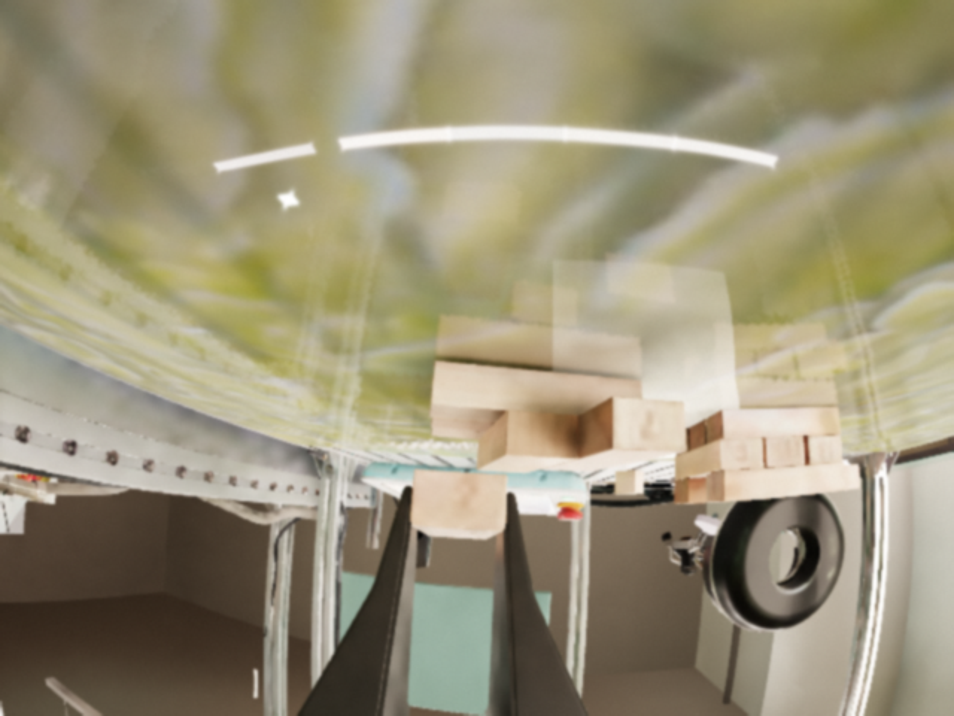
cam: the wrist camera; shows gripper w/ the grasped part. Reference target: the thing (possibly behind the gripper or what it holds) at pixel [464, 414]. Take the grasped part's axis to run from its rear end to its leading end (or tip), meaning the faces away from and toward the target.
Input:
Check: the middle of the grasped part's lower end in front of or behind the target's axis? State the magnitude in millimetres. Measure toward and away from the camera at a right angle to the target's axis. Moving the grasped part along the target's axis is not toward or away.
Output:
Unclear from this view: probably between 3.0 mm in front and 9.0 mm behind. I'd look again from closer, or from another side.
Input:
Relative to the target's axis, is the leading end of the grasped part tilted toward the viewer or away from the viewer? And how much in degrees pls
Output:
Away, 6.6°
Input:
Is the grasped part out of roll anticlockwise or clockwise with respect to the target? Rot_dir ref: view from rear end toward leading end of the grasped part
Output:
Anticlockwise
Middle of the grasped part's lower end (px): (459, 491)
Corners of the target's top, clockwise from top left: (430, 403), (507, 410), (494, 423), (428, 417)
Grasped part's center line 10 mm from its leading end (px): (458, 520)
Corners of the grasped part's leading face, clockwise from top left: (414, 468), (507, 474), (487, 504), (430, 501)
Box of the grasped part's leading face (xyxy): [414, 468, 507, 504]
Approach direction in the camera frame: [0.06, -0.95, 0.32]
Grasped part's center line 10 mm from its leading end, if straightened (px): (457, 520)
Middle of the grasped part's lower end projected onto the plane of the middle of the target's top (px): (465, 414)
